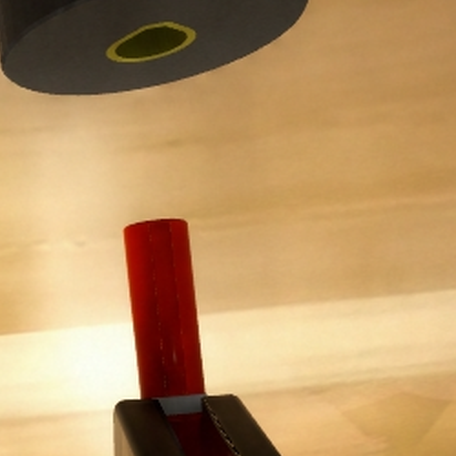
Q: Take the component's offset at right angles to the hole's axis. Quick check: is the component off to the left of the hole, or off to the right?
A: It's off to the left.
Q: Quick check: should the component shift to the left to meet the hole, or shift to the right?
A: It should shift to the right.
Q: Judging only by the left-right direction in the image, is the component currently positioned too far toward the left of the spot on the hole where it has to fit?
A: Yes
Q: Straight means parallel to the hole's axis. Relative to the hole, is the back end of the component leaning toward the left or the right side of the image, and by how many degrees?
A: Toward the left side, 4 degrees
